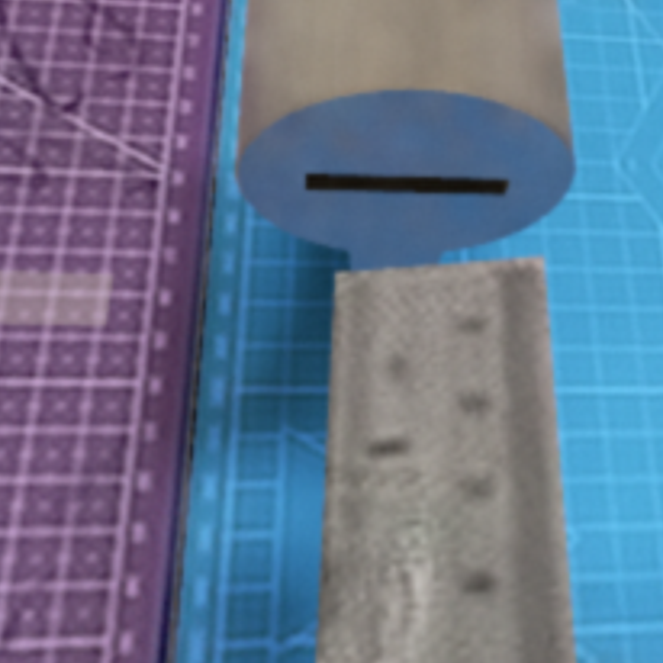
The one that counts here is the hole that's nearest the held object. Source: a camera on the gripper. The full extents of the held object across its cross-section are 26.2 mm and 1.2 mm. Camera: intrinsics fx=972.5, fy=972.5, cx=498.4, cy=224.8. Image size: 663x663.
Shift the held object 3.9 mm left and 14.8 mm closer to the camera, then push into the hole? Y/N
No. That move goes the wrong way. Swing the held object's tail end 5 deg farther from the camera, pivoting on its leading end. Roll it 14 deg clockwise, as seen from its tail end. Shift the held object 3.9 mm left and 14.8 mm farther from the camera. Then push it straight in.

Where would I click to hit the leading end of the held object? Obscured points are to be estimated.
[439, 266]

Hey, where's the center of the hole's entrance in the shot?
[408, 184]

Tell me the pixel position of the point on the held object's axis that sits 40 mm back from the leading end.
[444, 604]

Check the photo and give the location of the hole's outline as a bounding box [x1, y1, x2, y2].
[305, 173, 510, 194]

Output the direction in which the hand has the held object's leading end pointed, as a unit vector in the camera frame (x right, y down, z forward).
[-0.04, -0.85, 0.53]

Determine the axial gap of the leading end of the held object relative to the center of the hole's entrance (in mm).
20.2 mm

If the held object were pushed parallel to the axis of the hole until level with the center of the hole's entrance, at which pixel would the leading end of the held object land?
[434, 129]
